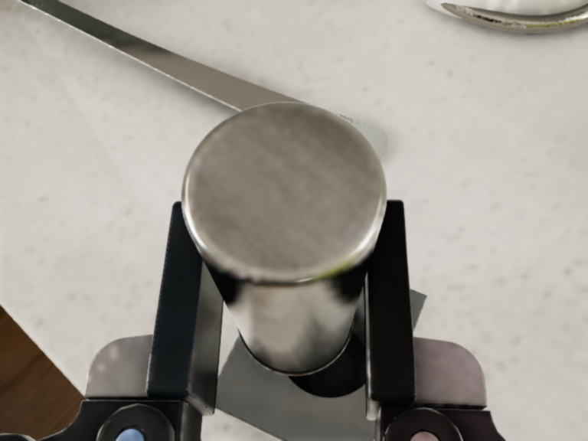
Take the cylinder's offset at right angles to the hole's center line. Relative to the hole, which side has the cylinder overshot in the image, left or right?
Left

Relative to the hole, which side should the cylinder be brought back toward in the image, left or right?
Right

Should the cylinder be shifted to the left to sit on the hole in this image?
No

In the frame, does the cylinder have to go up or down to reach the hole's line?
It has to go down in the frame.

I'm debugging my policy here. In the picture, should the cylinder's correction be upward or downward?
Downward

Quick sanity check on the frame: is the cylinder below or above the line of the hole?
Above
